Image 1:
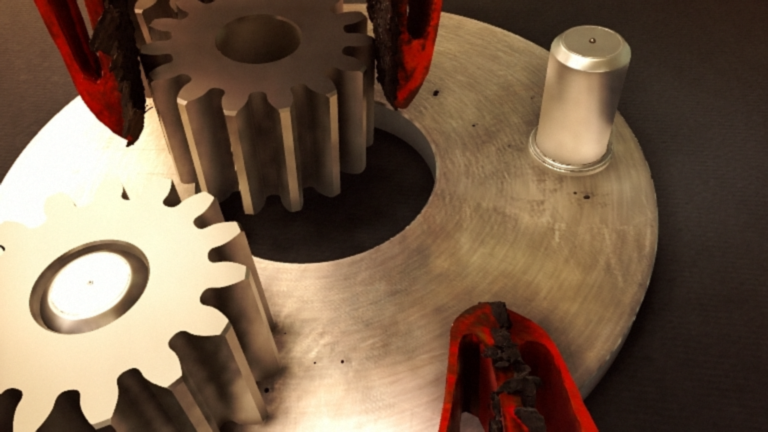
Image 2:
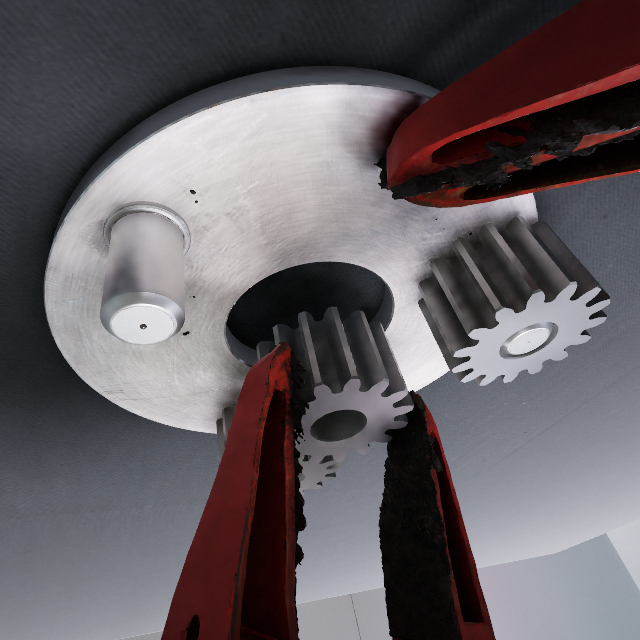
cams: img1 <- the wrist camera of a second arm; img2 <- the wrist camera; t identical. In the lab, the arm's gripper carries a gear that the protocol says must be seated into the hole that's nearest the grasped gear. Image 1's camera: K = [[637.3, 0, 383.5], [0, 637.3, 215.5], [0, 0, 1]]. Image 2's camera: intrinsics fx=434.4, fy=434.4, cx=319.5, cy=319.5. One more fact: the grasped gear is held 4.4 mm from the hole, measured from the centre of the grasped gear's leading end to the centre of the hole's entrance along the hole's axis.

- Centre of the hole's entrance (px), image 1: (316, 168)
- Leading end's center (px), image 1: (273, 140)
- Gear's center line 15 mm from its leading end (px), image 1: (265, 83)
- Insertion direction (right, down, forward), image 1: [0.05, 0.68, 0.73]
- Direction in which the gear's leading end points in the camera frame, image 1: [-0.03, 0.65, 0.76]
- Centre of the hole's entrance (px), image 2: (311, 326)
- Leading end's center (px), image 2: (321, 355)
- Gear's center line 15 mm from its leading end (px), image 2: (331, 395)
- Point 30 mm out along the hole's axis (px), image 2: (335, 415)
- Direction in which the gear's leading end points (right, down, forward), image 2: [-0.19, -0.70, 0.69]
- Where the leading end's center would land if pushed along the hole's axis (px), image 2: (318, 344)
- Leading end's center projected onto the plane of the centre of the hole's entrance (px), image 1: (276, 156)
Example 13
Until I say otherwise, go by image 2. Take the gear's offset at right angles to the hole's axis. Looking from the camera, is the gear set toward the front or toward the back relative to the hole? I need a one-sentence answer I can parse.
It is set toward the back.
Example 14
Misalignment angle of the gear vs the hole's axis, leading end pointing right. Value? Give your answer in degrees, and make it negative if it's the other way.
1
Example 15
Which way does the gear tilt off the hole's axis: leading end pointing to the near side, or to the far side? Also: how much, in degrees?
Far side, 5°
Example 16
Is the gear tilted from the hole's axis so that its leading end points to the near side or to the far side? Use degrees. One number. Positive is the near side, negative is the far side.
-5
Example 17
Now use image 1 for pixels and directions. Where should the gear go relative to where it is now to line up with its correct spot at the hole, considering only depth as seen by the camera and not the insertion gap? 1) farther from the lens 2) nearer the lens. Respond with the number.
2
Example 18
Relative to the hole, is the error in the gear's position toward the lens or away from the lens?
Away from the lens
